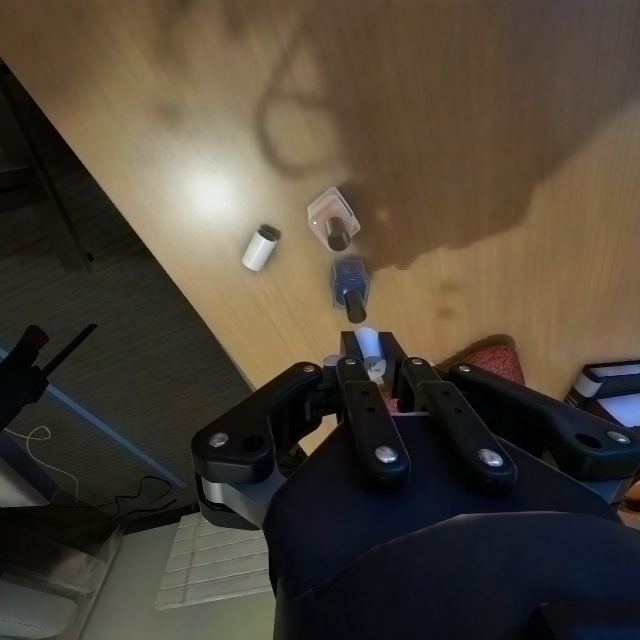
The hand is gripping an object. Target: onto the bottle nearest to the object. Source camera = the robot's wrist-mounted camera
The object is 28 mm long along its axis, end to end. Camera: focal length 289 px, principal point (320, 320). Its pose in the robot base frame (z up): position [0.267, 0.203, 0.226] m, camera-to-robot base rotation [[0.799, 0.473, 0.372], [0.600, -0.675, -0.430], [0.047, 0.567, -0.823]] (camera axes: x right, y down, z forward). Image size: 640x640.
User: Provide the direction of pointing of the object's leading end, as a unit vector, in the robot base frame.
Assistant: [0.08, -0.04, -1.00]
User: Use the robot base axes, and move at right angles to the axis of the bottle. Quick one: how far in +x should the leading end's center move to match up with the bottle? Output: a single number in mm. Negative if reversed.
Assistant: -2
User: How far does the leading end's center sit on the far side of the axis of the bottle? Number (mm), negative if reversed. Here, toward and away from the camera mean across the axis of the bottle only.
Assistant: 2
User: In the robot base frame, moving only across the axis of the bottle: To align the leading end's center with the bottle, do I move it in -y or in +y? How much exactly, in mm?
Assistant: +y, 1 mm
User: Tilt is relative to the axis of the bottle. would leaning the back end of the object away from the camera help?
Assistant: yes
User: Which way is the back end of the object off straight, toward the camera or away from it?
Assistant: Toward the camera, by 5°.
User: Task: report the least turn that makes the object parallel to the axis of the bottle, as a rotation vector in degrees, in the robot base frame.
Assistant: [2, 4, 0]
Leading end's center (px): (364, 339)
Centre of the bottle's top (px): (357, 315)
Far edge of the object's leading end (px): (367, 350)
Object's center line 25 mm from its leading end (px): (370, 365)
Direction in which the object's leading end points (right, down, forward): [-0.01, -0.50, 0.87]
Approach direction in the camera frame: [-0.05, -0.57, 0.82]
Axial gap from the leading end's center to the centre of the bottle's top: 23 mm
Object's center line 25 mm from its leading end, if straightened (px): (372, 368)
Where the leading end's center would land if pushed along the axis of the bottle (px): (358, 317)
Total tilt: 5°
